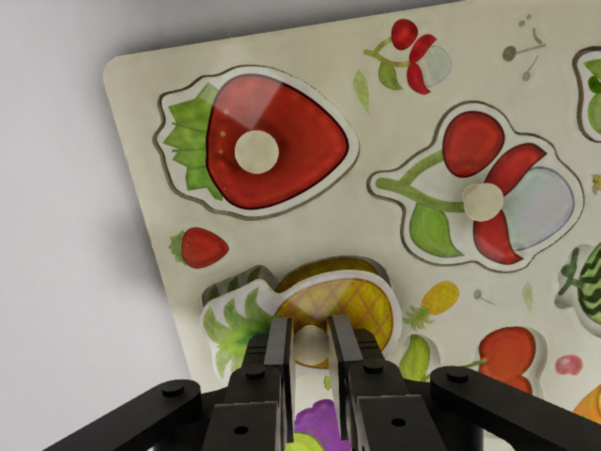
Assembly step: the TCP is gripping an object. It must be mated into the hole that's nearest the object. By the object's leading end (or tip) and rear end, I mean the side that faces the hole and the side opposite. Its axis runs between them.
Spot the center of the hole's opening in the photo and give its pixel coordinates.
(300, 310)
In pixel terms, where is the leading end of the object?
(302, 325)
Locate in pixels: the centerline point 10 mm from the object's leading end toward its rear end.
(303, 336)
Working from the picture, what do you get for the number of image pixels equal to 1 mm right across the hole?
2.7
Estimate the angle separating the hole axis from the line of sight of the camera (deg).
32
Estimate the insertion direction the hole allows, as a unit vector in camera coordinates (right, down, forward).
[-0.08, -0.36, 0.93]
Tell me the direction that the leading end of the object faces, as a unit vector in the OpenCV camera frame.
[-0.01, -0.17, 0.99]
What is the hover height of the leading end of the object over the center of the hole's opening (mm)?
9.7
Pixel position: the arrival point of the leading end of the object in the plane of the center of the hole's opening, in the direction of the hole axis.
(300, 310)
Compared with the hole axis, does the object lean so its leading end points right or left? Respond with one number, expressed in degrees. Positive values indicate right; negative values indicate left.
2
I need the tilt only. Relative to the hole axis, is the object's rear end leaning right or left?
left
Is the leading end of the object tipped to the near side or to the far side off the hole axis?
far side
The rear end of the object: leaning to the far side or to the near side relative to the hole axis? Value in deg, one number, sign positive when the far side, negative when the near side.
-12
